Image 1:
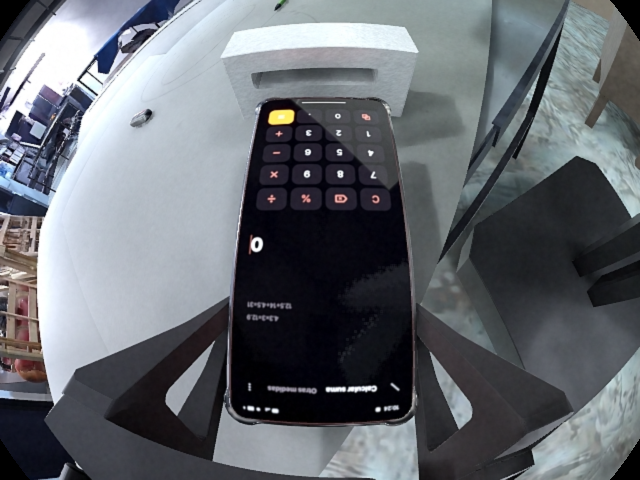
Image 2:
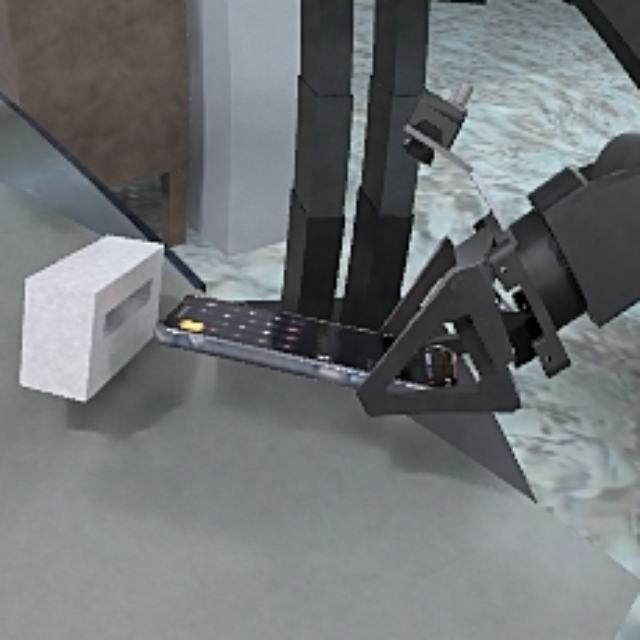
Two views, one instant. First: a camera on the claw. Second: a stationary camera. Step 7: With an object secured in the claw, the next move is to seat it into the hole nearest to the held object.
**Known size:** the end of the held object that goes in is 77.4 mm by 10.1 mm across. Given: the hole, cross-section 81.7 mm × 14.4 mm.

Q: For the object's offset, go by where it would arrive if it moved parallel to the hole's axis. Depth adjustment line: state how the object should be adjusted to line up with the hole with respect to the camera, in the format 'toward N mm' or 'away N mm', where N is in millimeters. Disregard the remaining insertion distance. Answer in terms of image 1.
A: toward 1.6 mm
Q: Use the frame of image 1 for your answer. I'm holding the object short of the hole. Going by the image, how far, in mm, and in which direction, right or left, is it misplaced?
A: 5.6 mm, right
